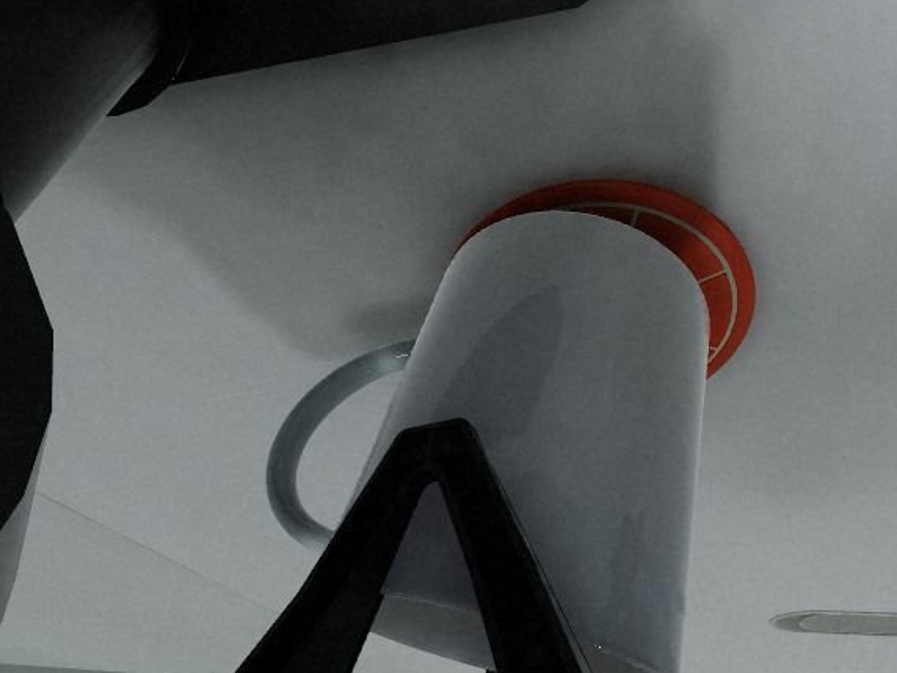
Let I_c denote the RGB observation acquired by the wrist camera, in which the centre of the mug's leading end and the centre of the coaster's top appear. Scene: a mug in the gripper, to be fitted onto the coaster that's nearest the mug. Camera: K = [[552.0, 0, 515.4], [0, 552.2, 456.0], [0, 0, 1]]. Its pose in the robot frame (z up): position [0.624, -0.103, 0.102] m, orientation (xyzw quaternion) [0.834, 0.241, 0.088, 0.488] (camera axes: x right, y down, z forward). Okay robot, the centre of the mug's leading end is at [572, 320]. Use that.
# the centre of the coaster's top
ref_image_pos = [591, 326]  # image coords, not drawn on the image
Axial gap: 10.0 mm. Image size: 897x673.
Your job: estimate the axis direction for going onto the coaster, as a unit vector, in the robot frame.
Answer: [0.00, 0.00, -1.00]

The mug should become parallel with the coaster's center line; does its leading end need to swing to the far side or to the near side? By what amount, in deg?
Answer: 2° to the far side

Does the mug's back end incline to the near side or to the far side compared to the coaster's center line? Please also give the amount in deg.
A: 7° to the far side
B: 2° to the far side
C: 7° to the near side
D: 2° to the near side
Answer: B

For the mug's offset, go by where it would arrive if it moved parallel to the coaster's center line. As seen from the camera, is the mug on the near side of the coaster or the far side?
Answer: near

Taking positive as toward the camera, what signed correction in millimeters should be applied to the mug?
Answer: -12.7 mm

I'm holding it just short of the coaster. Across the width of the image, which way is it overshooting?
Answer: To the left.

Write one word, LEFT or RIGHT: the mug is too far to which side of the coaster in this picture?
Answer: LEFT

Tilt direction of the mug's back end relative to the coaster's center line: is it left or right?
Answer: left

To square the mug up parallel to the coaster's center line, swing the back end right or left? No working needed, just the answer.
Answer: right

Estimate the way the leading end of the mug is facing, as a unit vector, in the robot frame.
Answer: [0.10, 0.12, -0.99]

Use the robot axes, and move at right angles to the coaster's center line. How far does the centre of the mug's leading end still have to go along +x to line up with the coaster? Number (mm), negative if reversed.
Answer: 12.1
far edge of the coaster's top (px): [586, 415]
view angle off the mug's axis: 49°
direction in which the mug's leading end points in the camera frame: [0.24, -0.86, 0.45]
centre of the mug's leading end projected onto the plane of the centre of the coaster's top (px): [573, 297]
